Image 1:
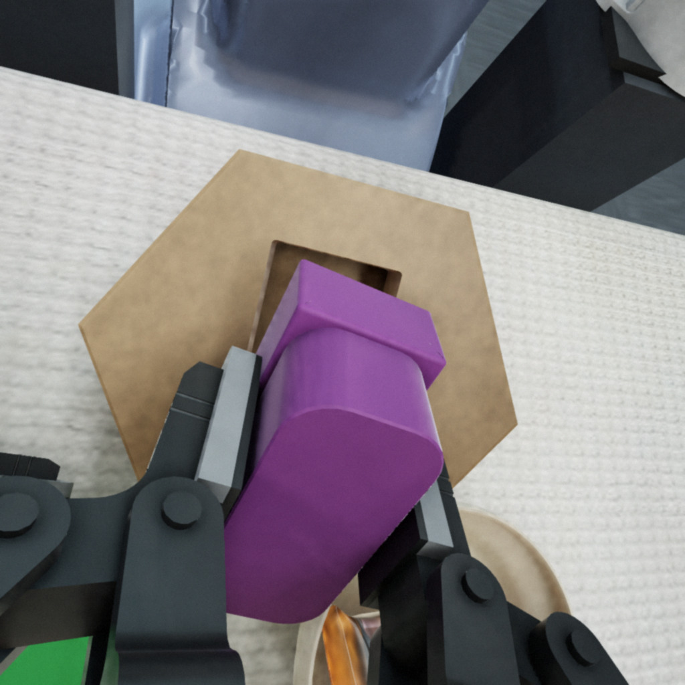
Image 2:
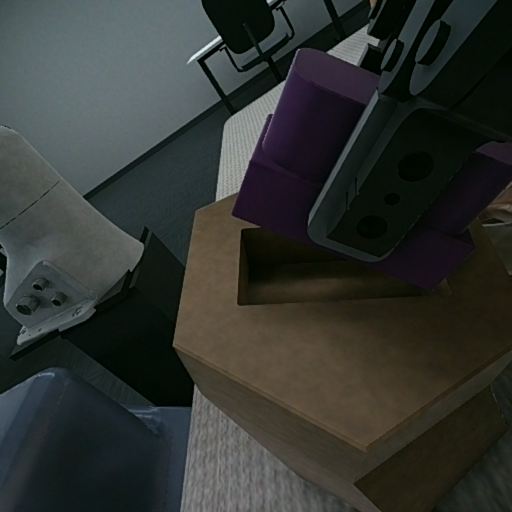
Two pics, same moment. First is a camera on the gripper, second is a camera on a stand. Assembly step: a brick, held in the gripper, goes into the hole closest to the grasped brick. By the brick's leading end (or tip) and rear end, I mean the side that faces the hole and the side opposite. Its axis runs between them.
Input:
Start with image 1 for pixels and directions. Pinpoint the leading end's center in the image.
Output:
(308, 392)
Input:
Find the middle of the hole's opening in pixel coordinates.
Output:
(308, 377)
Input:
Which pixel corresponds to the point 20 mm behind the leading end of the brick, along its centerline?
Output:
(307, 454)
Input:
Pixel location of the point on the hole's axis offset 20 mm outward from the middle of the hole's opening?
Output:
(309, 397)
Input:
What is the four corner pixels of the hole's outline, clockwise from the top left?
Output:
(272, 238), (403, 272), (341, 503), (217, 478)
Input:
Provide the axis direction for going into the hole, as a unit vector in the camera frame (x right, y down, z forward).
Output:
[-0.07, -0.17, 0.98]
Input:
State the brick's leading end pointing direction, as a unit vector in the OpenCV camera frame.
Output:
[-0.04, -0.57, 0.82]
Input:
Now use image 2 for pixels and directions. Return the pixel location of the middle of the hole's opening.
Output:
(334, 257)
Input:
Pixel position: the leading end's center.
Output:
(335, 222)
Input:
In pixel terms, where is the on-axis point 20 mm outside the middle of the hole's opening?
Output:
(337, 216)
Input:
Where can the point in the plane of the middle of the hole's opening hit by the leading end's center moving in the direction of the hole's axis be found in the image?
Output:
(333, 258)
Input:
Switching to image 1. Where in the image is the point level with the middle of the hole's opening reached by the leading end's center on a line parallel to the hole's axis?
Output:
(308, 375)
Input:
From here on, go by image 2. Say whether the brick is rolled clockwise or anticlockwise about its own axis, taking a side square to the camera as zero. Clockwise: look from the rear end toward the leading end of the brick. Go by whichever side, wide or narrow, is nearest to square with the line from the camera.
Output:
Anticlockwise
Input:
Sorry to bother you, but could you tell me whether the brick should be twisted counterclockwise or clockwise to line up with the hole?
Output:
Counterclockwise
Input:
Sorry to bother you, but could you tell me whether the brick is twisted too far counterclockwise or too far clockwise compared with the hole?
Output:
Clockwise
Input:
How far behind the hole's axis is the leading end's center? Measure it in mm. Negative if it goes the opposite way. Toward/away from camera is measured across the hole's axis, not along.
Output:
-0.4
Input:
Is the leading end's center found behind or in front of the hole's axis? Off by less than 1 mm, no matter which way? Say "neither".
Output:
neither
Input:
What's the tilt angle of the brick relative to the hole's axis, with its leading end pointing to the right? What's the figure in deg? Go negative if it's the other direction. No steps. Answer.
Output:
-23
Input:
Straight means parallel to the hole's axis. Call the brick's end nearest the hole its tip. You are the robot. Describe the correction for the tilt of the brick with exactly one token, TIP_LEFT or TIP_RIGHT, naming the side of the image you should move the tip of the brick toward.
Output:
TIP_RIGHT
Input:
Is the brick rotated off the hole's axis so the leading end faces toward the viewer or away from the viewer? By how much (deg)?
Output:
9° toward
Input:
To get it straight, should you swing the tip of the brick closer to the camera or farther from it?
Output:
farther
